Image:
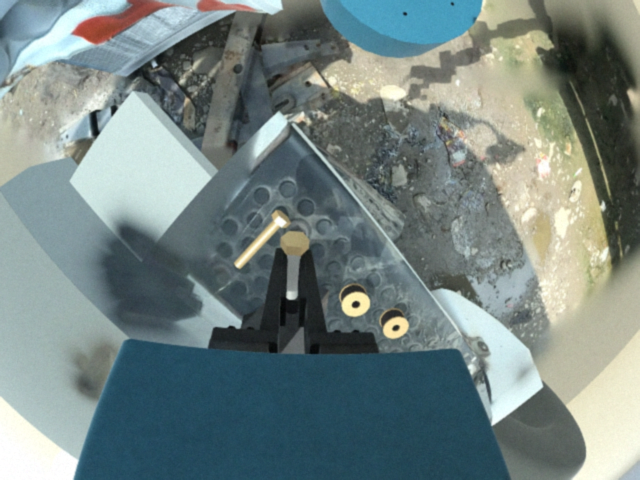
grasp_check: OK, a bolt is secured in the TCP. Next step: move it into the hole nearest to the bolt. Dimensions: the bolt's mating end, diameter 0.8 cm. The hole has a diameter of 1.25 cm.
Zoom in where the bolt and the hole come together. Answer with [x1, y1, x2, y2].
[210, 260, 310, 360]
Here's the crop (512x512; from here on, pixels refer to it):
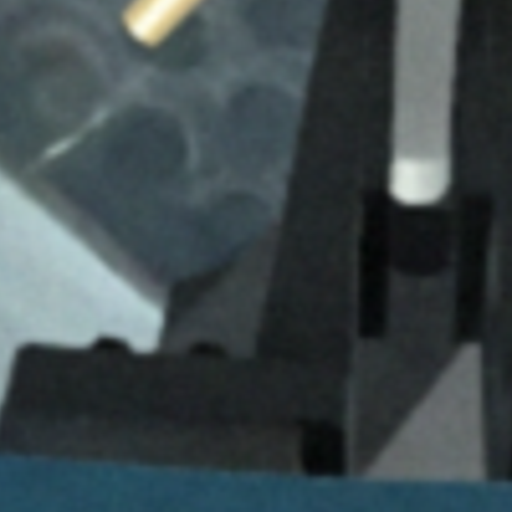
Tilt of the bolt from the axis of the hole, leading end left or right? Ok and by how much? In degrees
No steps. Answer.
left, 1.1°
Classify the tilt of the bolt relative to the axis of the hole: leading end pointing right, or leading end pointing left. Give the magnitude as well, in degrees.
left, 1.1°
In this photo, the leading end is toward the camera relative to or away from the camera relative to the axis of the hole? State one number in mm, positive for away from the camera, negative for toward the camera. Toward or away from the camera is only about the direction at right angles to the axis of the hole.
-1.7
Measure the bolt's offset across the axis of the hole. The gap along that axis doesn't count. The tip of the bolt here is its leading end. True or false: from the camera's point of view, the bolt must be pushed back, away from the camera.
True
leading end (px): [416, 182]
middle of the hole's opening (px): [420, 239]
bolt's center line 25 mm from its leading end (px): [425, 36]
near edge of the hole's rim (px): [419, 276]
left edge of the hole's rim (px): [372, 237]
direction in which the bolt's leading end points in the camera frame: [-0.10, 0.79, 0.60]
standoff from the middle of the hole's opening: 13.5 mm
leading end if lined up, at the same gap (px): [422, 172]
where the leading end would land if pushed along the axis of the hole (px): [414, 249]
